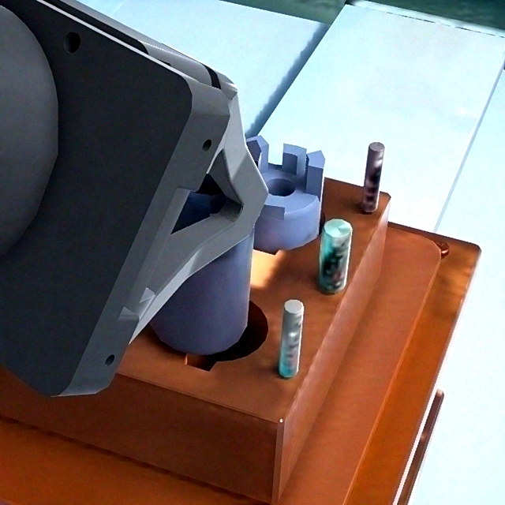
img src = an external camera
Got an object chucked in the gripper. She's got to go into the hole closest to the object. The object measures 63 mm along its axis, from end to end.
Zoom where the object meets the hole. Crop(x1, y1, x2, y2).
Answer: crop(50, 180, 340, 470)
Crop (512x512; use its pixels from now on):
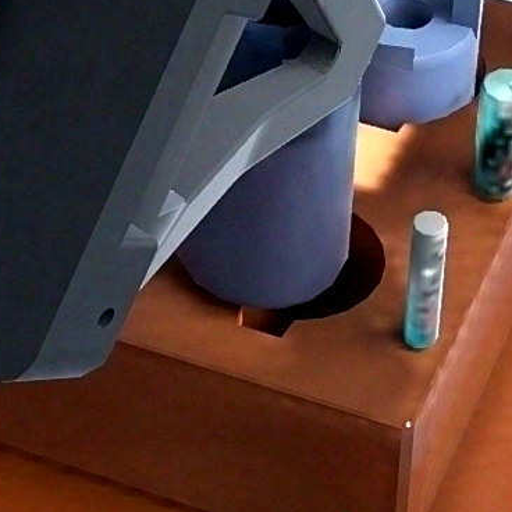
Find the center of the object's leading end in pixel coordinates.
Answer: (261, 252)
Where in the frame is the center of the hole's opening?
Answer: (297, 266)
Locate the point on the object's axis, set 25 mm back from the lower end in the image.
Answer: (266, 138)
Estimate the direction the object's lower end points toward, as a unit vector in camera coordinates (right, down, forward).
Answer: [-0.06, 0.77, 0.63]
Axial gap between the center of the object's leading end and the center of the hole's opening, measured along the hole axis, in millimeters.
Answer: 1.7 mm
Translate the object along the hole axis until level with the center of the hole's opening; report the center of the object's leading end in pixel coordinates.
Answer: (261, 259)
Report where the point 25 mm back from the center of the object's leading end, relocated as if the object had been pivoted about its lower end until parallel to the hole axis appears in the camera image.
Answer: (262, 140)
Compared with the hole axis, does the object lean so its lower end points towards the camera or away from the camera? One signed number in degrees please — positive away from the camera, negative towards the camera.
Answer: -1
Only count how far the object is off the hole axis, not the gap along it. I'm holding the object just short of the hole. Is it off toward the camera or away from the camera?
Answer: It's off away from the camera.
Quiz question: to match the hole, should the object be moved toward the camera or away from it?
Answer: Toward it
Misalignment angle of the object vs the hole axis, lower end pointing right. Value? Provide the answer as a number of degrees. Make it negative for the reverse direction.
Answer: -1
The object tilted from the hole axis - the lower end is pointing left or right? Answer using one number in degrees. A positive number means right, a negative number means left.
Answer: -1
